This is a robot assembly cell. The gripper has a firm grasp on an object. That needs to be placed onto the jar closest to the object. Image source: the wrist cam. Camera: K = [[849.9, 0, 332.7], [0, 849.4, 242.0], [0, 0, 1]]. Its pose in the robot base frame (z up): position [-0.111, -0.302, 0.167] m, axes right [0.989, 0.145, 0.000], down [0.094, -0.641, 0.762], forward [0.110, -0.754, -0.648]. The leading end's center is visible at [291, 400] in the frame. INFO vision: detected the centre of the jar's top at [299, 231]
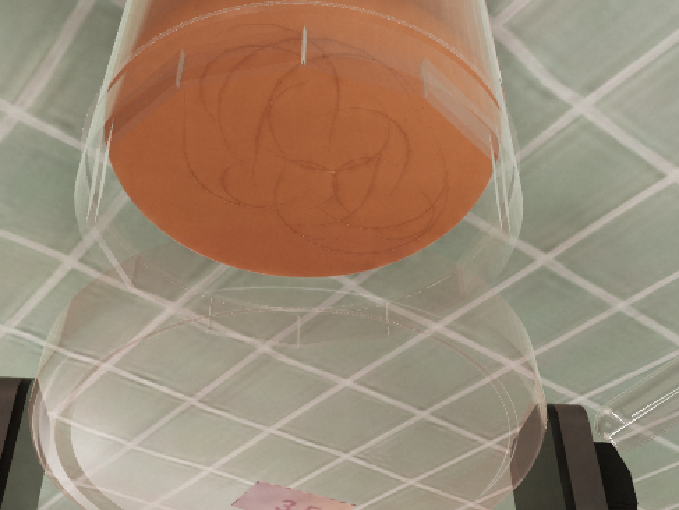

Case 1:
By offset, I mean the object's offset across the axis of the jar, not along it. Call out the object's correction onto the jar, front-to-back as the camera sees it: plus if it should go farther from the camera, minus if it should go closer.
-14 mm

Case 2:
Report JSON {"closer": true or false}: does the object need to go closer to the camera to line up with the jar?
{"closer": true}

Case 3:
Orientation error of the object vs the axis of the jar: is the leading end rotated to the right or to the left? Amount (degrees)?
Left, 1°

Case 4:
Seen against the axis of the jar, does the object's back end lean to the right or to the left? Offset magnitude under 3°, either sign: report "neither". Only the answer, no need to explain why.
neither

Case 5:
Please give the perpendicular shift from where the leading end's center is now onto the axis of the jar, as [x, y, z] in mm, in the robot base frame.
[-0.9, 13.6, 0.0]

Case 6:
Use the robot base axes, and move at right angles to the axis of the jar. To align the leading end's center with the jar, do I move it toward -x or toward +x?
-x

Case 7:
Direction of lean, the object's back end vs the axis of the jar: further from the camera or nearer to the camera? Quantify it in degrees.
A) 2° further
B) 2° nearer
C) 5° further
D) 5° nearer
D

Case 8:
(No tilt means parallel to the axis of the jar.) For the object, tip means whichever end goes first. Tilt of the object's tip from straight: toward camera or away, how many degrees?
Away, 5°

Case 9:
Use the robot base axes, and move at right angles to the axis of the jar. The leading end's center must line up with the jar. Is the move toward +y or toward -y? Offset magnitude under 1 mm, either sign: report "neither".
+y

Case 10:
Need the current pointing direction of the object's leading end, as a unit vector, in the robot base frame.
[-0.01, -0.09, -1.00]

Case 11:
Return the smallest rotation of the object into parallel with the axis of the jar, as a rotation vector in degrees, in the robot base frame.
[5, -1, 0]

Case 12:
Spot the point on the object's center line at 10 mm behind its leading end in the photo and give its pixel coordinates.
[290, 451]

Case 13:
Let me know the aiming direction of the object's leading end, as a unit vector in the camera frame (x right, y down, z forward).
[-0.03, -0.70, 0.71]

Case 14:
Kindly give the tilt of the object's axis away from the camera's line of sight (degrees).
55°

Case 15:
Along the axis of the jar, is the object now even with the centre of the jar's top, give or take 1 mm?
No

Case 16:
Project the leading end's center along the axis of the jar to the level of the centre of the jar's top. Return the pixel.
[295, 278]
